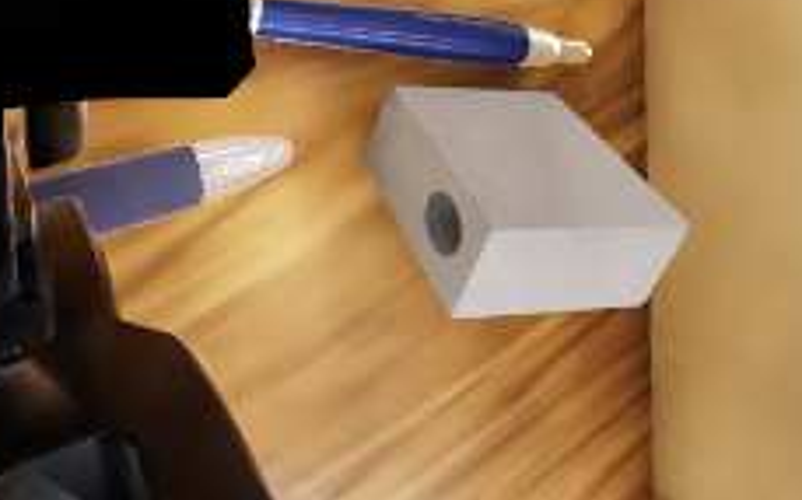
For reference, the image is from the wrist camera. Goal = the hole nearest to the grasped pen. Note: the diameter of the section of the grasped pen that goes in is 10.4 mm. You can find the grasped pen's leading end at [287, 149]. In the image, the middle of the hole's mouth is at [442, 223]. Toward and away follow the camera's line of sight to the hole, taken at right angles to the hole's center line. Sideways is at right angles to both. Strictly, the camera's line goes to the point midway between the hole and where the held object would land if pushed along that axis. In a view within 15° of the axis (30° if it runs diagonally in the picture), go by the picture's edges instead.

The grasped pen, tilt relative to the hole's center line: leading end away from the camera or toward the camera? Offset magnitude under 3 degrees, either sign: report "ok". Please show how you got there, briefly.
If it were straight, the grasped pen would be seen about 67° from end-on
It's seen about 66° from end-on
Its tail end leans 67 - 66 = 1° toward the camera, so its leading end points away from the camera
Answer: ok

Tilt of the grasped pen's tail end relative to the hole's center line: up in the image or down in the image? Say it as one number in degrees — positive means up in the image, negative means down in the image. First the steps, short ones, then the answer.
Leading end at [287, 149]
30 mm back along its center line: [117, 194]
If it were straight, that would be at [114, 146]
The difference has a component of 47.6 px down in the image
At about 6.79 px/mm, that's 47.6 / 6.79 = 7.0 mm
Its tail end leans asin(7.0 / 30) = 13° that way, so its leading end points up in the image
Answer: -13

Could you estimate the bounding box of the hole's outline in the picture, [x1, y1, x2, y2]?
[425, 190, 461, 257]

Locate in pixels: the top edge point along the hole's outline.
[438, 190]

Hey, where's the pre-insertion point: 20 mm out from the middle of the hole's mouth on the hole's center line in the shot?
[344, 225]

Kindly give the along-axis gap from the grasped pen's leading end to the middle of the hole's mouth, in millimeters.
31.5

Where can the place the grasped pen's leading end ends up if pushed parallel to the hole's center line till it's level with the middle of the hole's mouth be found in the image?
[443, 151]
